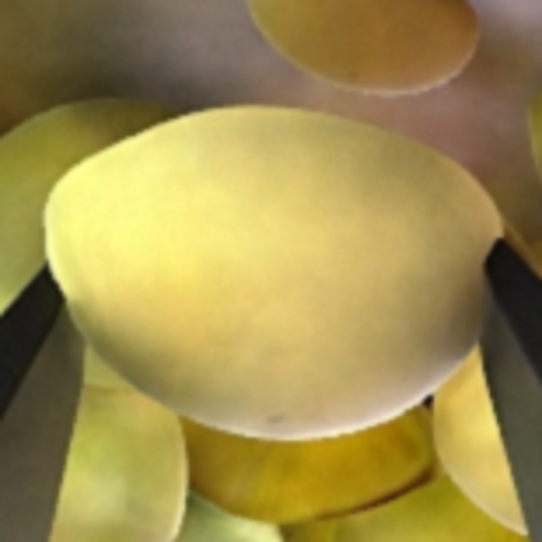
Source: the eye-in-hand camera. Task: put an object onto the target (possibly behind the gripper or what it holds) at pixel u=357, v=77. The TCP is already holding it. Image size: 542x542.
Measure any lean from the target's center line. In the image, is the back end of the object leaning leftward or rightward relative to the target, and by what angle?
Rightward, 7°
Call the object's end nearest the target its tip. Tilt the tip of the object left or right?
Right
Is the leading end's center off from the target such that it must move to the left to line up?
no
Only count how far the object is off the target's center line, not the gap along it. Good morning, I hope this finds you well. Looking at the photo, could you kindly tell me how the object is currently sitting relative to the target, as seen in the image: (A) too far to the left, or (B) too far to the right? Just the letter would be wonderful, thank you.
A
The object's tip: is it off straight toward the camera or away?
Away, by 13°.
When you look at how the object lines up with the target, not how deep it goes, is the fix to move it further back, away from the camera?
No
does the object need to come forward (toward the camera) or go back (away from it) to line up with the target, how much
forward, 3.4 mm
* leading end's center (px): (277, 240)
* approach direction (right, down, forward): [0.09, -0.92, 0.38]
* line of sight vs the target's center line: 62°
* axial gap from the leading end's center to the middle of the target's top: 0.0268 m
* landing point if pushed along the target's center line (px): (292, 83)
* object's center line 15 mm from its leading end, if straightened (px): (268, 337)
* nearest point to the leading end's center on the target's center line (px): (346, 238)
